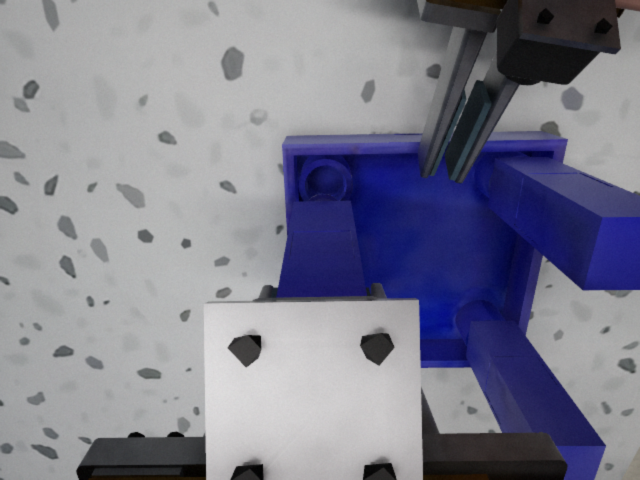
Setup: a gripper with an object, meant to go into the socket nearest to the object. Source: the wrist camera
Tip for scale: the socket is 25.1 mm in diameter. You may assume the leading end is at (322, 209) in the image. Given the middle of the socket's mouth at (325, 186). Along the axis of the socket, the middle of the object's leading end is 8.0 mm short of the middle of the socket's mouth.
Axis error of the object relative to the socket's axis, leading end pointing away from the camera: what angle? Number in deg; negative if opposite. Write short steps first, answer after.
Leading end at (322, 209)
50 mm back along its center line: (322, 248)
If it were straight, that would be at (322, 243)
The difference has a component of 4.7 px further from the camera
At about 1.9 px/mm, that's 4.7 / 1.9 = 2.5 mm
Its back end leans asin(2.5 / 50) = 3° that way, so its leading end points nearer to the camera
Final answer: -3

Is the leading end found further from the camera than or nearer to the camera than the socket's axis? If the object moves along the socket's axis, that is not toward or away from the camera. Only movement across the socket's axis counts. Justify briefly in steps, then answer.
Leading end at (322, 209), socket at (325, 186)
Gap along the axis ≈ 8.0 mm
Pushed straight in, it lands at (322, 205)
Its miss has a component of 19.1 px further from the camera
Scale that way ≈ 1.59 px/mm
Offset = 19.1 / 1.59 = 12.0 mm
Final answer: further

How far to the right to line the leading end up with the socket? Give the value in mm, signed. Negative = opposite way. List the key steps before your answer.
Leading end at (322, 209), socket at (325, 186)
Gap along the axis ≈ 8.0 mm
Pushed straight in, it lands at (322, 205)
Its miss has a component of 2.5 px to the left
Scale that way ≈ 1.65 px/mm
Offset = 2.5 / 1.65 = 1.5 mm
Final answer: 1.5

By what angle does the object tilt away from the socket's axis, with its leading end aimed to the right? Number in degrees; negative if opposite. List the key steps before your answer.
Leading end at (322, 209)
50 mm back along its center line: (322, 248)
If it were straight, that would be at (322, 243)
The difference has a component of 0.8 px to the right
At about 2.08 px/mm, that's 0.8 / 2.08 = 0.4 mm
Its back end leans asin(0.4 / 50) = 0° that way
Final answer: 0

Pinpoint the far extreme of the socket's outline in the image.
(325, 206)

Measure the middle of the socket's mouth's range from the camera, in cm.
24.7 cm

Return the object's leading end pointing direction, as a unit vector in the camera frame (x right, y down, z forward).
[0.01, -0.44, 0.90]

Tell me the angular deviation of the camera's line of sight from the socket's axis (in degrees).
16°

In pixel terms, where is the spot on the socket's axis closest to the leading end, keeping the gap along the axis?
(325, 189)
